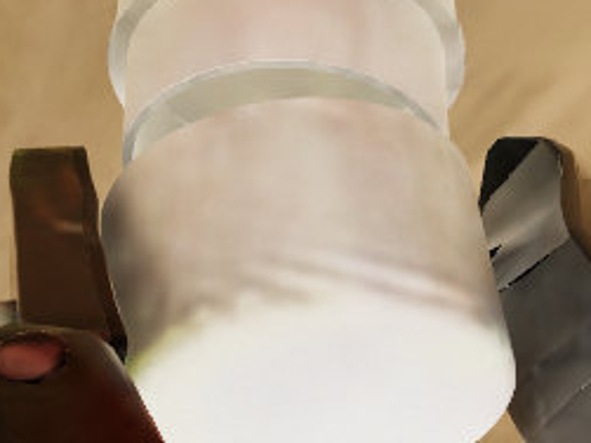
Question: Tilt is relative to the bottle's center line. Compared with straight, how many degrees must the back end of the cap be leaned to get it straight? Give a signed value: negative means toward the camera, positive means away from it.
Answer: -2°
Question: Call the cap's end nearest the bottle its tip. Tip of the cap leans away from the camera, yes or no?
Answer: No
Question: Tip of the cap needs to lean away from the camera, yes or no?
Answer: Yes
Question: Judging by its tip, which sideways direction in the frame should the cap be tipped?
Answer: Right
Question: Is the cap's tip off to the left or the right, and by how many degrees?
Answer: The left, 9°
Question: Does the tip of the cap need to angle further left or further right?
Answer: Further right
